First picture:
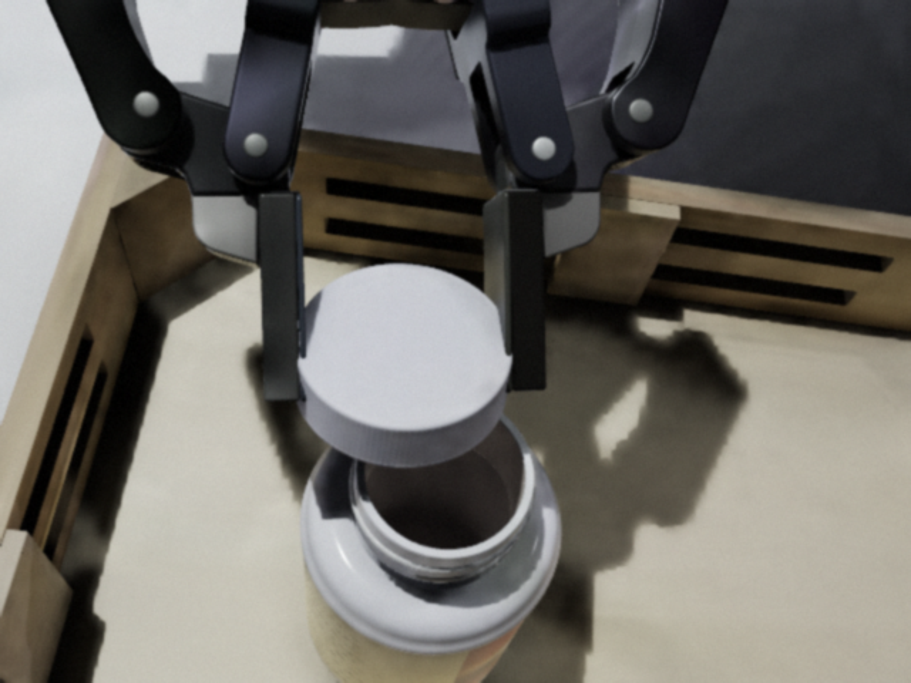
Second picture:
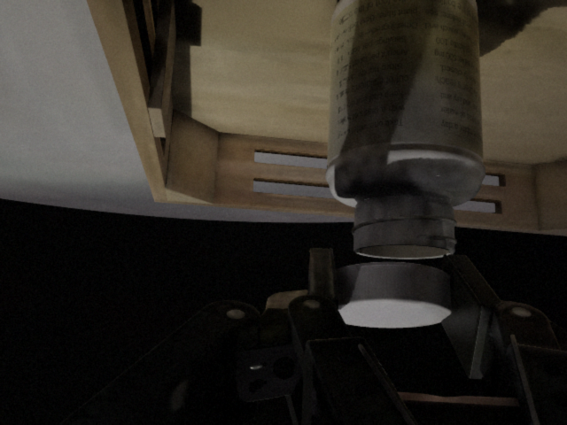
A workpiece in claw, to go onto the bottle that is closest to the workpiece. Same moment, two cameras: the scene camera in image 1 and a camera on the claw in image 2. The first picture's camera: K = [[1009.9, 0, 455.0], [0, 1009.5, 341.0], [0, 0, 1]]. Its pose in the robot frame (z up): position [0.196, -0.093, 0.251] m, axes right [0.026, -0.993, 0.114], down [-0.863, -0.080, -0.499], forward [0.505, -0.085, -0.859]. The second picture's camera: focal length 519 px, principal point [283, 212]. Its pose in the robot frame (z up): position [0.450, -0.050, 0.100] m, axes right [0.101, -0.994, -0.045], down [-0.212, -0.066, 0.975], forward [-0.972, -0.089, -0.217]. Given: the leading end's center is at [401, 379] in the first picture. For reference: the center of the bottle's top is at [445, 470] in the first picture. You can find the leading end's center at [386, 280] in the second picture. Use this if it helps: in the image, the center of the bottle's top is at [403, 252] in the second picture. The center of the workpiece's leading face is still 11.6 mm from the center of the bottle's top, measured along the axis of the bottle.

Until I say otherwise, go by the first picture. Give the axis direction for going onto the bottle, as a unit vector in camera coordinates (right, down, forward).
[-0.11, 0.50, 0.86]
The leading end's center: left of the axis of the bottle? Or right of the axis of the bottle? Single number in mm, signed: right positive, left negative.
-11.7
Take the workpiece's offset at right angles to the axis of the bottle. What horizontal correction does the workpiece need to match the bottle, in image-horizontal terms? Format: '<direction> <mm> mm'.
right 11.7 mm
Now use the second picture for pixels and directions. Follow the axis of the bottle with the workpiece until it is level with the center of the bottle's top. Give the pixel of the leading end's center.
[386, 245]
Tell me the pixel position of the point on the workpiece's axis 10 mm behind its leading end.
[386, 311]
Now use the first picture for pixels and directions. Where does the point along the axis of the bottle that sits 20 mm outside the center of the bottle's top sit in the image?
[458, 426]
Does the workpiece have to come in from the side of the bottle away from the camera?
Yes
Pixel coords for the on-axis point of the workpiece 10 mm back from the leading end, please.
[404, 344]
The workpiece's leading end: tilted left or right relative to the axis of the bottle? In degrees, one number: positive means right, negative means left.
3
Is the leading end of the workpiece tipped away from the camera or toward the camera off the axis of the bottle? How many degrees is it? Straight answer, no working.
10 degrees toward
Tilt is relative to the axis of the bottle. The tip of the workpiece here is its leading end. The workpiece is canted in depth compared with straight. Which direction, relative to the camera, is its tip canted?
Toward the camera
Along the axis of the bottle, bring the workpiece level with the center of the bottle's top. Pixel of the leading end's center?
[397, 406]
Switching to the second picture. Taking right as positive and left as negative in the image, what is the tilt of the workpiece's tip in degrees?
-2°
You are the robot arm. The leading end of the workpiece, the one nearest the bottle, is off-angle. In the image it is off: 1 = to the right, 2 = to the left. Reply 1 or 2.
2
